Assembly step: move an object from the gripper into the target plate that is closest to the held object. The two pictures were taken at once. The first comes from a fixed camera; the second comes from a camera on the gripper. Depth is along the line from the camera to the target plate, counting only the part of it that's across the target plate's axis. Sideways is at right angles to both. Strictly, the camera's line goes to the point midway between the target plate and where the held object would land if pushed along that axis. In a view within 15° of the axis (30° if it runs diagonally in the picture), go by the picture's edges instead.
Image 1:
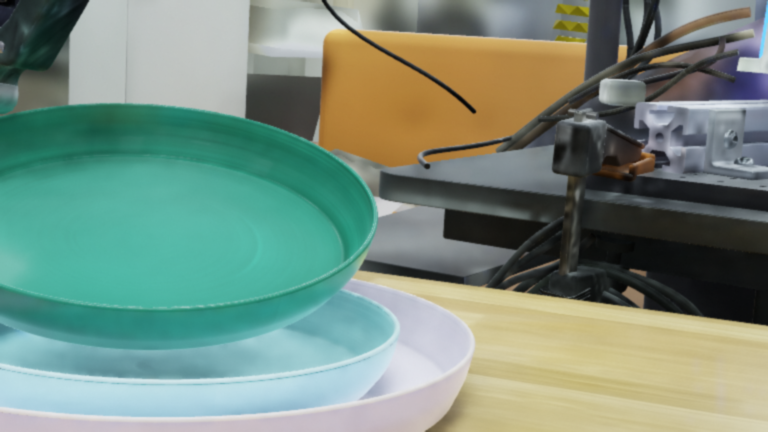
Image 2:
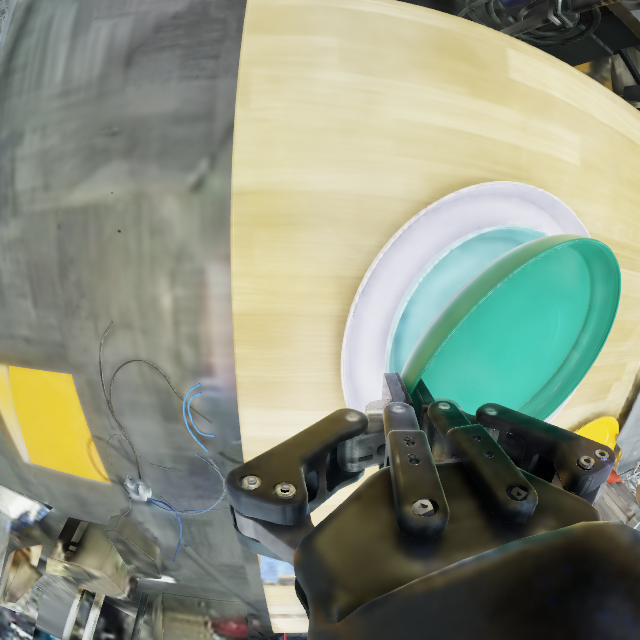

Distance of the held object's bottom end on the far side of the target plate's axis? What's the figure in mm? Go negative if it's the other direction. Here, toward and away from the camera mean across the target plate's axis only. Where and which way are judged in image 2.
-18.9

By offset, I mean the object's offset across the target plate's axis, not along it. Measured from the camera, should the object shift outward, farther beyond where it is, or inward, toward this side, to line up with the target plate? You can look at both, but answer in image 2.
Outward

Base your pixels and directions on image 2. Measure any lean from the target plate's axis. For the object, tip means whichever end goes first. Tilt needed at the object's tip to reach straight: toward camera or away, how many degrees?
Away, 16°

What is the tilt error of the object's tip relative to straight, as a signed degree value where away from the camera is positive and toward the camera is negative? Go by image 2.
-16°

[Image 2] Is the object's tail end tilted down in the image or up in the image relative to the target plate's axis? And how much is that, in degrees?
down, 7°

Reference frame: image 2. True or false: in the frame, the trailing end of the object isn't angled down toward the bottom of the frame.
False
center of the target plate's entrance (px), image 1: (166,313)
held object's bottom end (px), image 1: (144,242)
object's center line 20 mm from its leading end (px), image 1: (146,197)
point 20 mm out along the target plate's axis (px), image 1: (167,263)
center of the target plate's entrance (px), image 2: (503,351)
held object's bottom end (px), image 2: (507,356)
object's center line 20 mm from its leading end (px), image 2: (525,376)
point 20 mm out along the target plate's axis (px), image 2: (518,363)
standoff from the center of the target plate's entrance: 25.3 mm
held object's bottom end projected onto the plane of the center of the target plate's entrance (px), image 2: (488,340)
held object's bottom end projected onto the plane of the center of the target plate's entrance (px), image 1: (142,303)

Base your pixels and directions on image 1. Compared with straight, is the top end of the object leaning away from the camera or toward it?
Toward

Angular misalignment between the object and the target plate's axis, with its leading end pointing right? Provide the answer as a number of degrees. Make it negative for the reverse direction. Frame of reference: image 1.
-1
